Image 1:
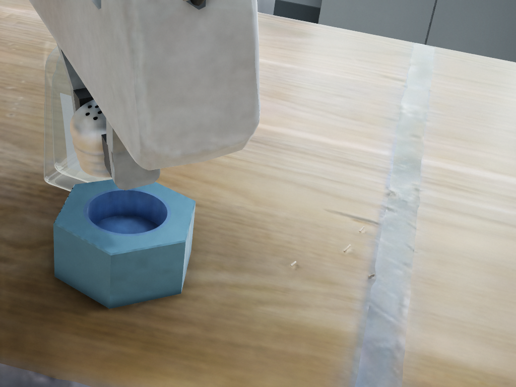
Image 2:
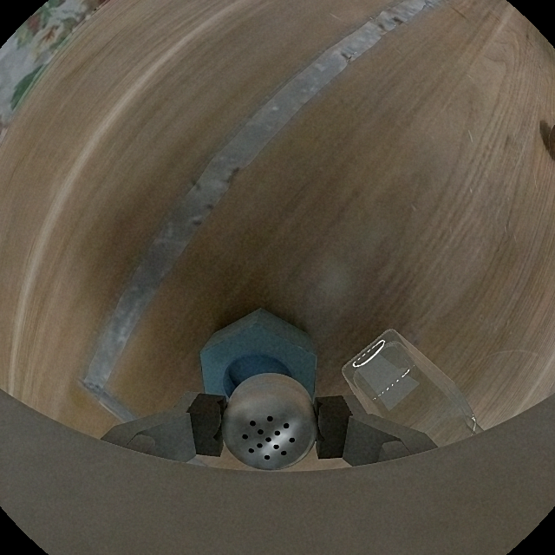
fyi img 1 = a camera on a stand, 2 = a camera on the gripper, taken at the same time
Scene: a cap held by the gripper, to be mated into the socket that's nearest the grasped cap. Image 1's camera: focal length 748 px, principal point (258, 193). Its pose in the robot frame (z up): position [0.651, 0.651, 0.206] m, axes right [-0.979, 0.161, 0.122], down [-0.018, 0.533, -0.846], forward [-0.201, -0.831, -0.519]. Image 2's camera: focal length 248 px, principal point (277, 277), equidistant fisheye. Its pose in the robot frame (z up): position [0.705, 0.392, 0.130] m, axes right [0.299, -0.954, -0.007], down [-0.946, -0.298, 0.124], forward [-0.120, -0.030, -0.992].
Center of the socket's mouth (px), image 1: (127, 211)
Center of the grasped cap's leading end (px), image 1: (118, 153)
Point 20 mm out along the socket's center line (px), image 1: (129, 170)
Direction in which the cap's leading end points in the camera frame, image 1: [0.13, 0.77, 0.62]
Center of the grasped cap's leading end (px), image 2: (270, 412)
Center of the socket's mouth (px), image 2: (257, 385)
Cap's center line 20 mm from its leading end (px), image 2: (268, 436)
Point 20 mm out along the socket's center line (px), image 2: (254, 410)
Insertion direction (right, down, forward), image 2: [0.01, -0.12, 0.99]
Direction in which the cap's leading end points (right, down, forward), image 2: [0.00, 0.16, 0.99]
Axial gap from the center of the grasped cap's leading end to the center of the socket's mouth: 24.7 mm
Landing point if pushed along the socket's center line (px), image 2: (272, 380)
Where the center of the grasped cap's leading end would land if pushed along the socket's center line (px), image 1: (116, 203)
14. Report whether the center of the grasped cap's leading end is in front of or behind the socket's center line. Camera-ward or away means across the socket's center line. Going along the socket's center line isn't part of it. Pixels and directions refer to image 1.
Behind
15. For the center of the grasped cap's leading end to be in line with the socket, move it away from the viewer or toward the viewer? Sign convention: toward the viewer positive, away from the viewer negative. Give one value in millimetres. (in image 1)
5.7
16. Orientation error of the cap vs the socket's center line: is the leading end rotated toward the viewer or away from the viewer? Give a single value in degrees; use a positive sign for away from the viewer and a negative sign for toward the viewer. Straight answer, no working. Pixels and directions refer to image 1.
5.2
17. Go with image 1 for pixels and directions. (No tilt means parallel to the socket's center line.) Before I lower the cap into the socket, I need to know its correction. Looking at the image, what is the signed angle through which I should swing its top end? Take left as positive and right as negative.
-15.3°
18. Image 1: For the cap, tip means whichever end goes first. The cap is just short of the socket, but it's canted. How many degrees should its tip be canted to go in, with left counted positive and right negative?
+15.3°
